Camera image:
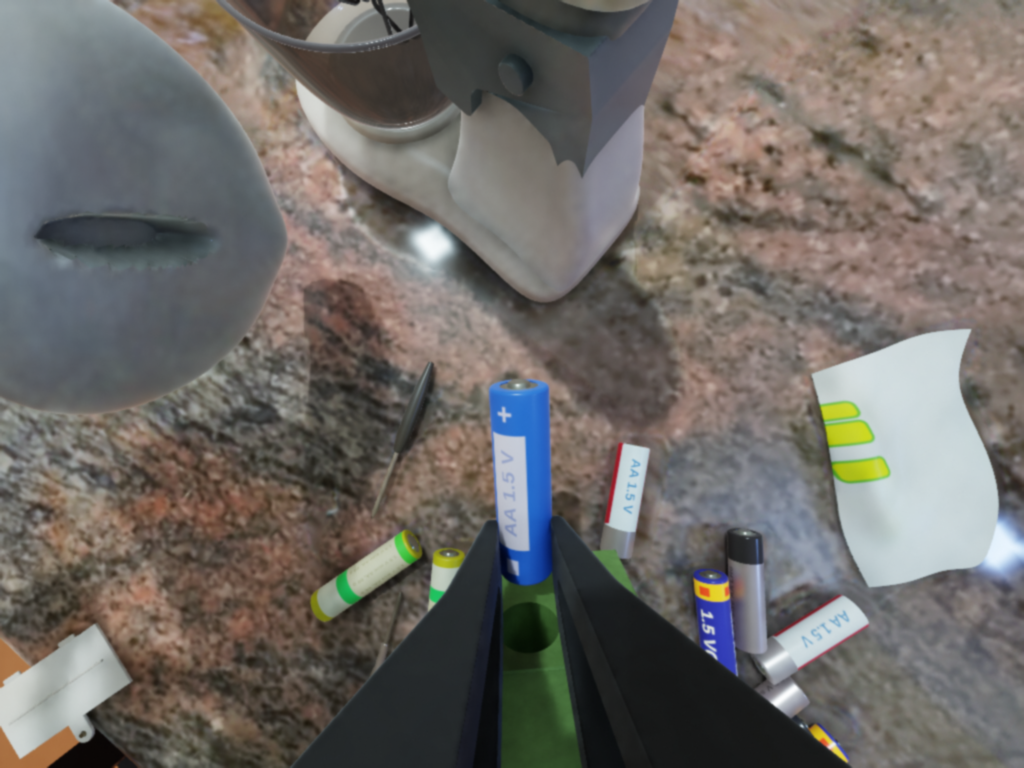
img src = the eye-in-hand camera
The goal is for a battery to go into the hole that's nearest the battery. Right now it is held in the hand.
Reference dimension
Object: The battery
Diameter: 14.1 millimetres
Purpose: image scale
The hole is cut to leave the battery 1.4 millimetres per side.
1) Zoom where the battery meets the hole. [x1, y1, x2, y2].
[340, 368, 740, 768]
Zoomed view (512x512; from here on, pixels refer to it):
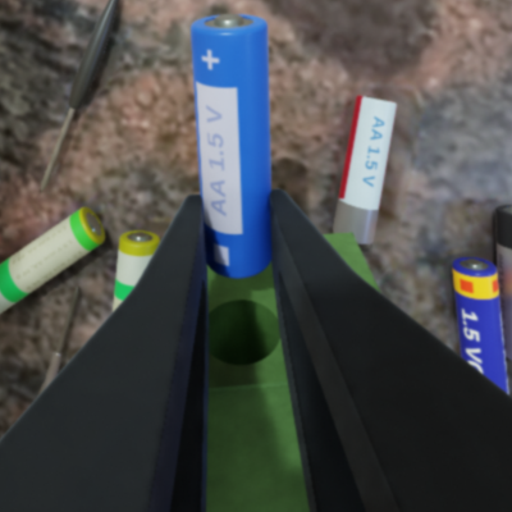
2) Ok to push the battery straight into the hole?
Yes. It's lined up and straight, so slide it straight in.
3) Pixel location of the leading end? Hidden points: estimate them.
[238, 256]
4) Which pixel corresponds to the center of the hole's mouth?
[240, 330]
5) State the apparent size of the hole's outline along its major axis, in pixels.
79
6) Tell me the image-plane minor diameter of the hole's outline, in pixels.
65
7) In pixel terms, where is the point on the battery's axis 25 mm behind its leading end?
[233, 144]
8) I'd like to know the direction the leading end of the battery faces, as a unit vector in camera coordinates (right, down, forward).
[0.04, 0.97, 0.23]
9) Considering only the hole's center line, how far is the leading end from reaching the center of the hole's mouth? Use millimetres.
18.5 mm
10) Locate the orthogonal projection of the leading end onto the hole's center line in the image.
[236, 255]
